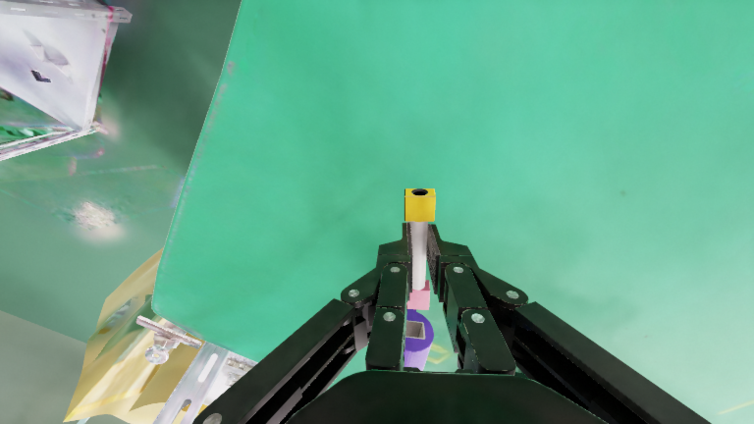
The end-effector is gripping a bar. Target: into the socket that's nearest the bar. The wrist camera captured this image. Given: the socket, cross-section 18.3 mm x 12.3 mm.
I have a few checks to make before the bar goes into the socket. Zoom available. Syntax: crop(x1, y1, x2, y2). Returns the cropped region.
crop(350, 240, 470, 360)
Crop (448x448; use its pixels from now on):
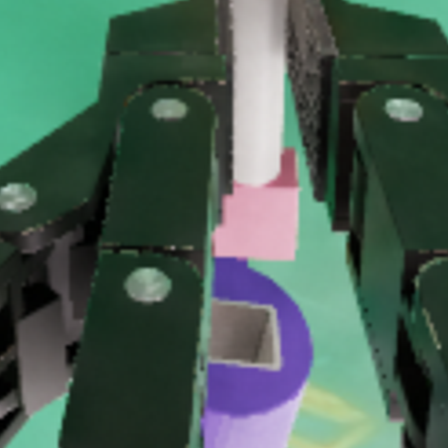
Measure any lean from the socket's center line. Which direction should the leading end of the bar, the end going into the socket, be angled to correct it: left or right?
left
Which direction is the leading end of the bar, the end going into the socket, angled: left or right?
right
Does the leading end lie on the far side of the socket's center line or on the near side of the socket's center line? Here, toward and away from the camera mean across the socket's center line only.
far side
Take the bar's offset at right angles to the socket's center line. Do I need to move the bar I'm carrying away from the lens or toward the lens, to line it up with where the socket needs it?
I need to move it toward the lens.
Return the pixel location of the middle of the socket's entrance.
(225, 330)
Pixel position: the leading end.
(248, 238)
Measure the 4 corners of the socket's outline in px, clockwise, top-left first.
(177, 297), (270, 309), (275, 365), (177, 354)
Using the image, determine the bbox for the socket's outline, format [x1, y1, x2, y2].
[177, 297, 275, 365]
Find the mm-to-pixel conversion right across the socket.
5.4
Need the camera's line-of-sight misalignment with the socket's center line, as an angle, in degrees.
38°
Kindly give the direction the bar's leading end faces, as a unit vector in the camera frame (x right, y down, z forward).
[0.05, 0.87, 0.49]
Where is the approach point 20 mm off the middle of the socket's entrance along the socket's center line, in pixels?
(243, 260)
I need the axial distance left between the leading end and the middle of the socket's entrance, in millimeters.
23.3 mm
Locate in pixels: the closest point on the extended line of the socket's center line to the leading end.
(246, 247)
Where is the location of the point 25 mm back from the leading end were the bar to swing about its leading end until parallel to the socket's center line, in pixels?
(274, 136)
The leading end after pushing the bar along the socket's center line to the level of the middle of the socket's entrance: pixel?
(227, 321)
